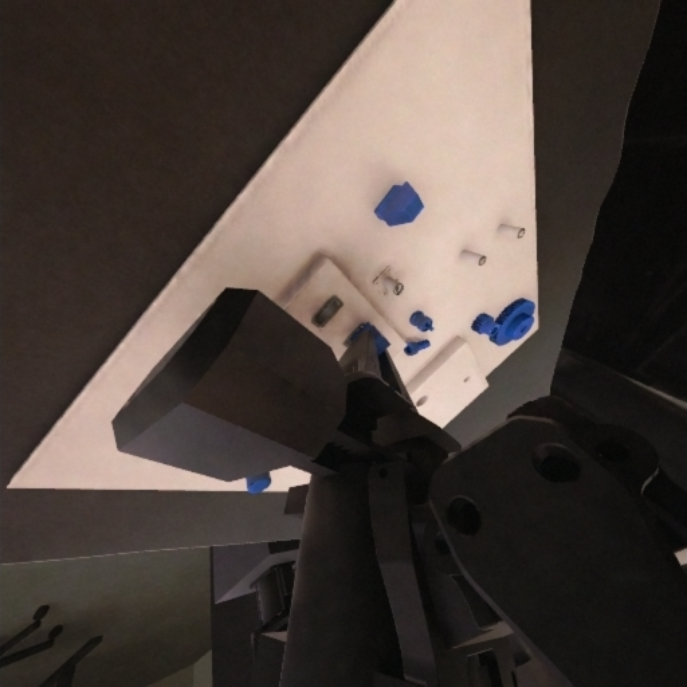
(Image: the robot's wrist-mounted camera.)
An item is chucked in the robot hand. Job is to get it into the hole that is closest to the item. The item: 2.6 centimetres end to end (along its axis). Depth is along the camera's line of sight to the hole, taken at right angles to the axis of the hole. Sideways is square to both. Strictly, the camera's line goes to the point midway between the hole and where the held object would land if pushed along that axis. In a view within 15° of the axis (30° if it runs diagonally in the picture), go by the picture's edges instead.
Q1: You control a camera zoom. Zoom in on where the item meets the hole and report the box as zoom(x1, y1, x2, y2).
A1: zoom(270, 240, 410, 380)
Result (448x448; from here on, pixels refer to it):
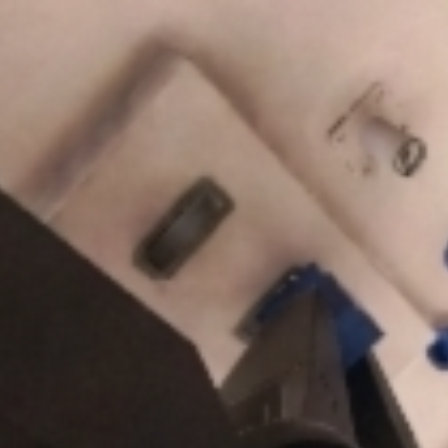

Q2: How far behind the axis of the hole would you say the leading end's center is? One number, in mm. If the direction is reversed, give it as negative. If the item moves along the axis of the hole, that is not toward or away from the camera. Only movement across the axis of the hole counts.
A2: -1.6

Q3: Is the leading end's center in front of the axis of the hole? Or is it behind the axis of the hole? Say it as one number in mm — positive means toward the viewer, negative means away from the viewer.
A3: 1.6

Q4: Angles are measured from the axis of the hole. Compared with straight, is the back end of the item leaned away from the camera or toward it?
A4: Toward the camera

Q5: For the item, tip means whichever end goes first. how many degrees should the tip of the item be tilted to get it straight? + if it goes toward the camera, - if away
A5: +13°

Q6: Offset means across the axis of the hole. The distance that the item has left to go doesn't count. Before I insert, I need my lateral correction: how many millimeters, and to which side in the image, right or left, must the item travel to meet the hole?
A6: 5.6 mm, left

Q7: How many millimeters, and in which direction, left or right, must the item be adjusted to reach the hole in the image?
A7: 5.6 mm, left

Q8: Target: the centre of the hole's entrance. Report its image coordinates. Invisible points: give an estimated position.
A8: (278, 311)

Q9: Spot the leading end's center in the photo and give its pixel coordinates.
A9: (297, 297)

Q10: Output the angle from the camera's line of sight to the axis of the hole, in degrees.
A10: 45°

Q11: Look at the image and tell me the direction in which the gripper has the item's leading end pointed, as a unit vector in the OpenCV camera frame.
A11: [-0.23, -0.49, 0.84]

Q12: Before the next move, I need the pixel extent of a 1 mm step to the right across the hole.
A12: 4.1

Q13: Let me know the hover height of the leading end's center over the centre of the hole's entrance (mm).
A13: 2.3 mm

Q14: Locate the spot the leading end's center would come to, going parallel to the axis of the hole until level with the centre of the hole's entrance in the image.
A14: (292, 292)
